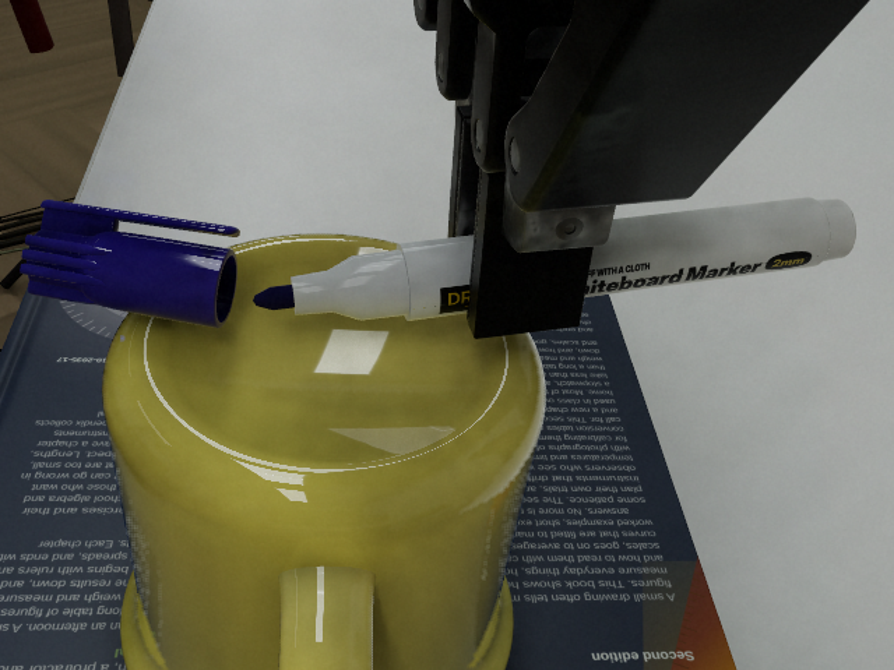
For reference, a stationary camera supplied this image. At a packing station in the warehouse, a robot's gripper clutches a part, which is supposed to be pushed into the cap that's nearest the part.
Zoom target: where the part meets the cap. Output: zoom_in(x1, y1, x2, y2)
zoom_in(120, 210, 390, 480)
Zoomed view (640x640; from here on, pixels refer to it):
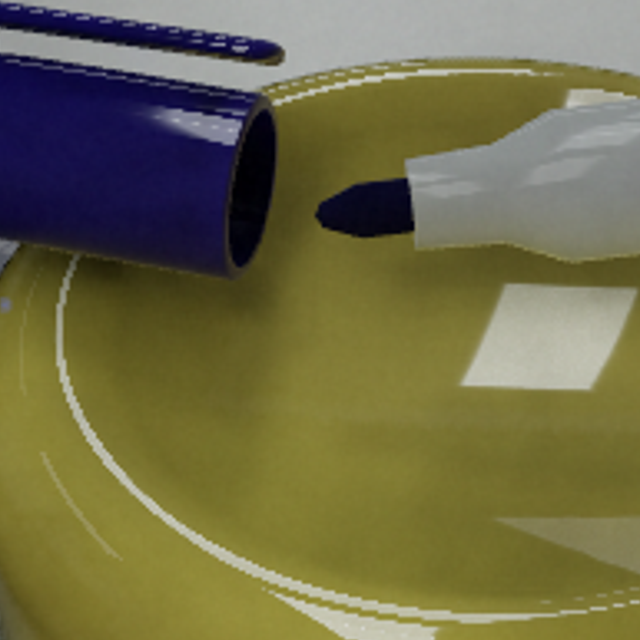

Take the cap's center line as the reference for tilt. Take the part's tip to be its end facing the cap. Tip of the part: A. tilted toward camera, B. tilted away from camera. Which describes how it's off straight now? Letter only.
A

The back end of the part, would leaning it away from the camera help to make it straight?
No

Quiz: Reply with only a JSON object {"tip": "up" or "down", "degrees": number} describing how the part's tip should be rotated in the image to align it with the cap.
{"tip": "up", "degrees": 17}

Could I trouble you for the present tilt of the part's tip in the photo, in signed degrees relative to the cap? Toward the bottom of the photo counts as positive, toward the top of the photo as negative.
+17°

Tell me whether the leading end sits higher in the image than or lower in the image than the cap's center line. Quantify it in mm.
lower, 1.4 mm

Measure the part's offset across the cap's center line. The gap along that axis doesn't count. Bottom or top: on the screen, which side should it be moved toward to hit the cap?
top

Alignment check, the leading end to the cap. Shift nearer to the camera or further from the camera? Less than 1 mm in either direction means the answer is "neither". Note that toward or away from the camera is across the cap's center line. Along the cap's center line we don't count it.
further
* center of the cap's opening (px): (252, 188)
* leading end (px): (314, 216)
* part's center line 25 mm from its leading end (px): (628, 177)
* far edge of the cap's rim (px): (271, 192)
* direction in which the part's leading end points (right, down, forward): [-0.97, 0.13, -0.19]
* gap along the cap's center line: 7.2 mm
